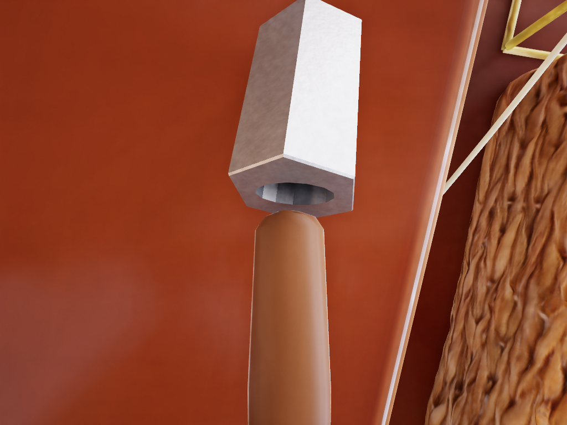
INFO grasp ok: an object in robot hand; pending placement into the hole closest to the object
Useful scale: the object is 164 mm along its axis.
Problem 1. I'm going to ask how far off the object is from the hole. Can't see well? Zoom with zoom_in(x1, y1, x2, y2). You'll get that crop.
zoom_in(140, 115, 450, 425)
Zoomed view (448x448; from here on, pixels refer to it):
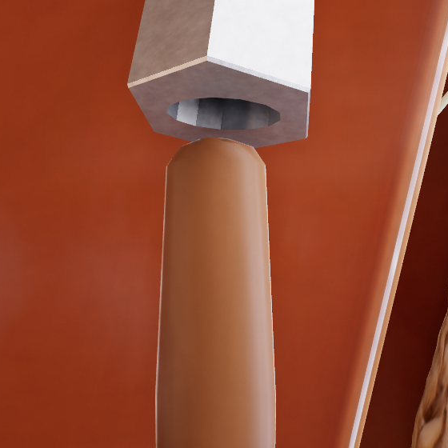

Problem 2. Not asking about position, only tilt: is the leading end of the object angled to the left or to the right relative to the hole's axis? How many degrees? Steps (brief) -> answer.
Leading end at (215, 143)
30 mm back along its center line: (214, 332)
If it were straight, that would be at (191, 333)
The difference has a component of 23.6 px to the right
At about 6.69 px/mm, that's 23.6 / 6.69 = 3.5 mm
Its tail end leans asin(3.5 / 30) = 7° that way, so its leading end points to the left
So: 7 degrees left

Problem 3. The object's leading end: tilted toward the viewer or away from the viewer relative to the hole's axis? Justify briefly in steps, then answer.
If it were straight, the object would be seen about 67° from end-on
It's seen about 79° from end-on
Its tail end leans 79 - 67 = 12° away from the viewer, so its leading end points toward the viewer
So: toward

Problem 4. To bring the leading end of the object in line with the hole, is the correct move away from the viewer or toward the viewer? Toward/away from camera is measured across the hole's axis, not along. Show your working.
Leading end at (215, 143), hole at (222, 114)
Gap along the axis ≈ 3.8 mm
Pushed straight in, it lands at (217, 123)
Its miss has a component of 9.2 px away from the viewer
Scale that way ≈ 2.64 px/mm
Offset = 9.2 / 2.64 = 3.5 mm
So: toward

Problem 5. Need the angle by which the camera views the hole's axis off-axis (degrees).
63

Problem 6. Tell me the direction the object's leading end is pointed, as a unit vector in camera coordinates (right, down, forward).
[0.01, -0.98, 0.20]
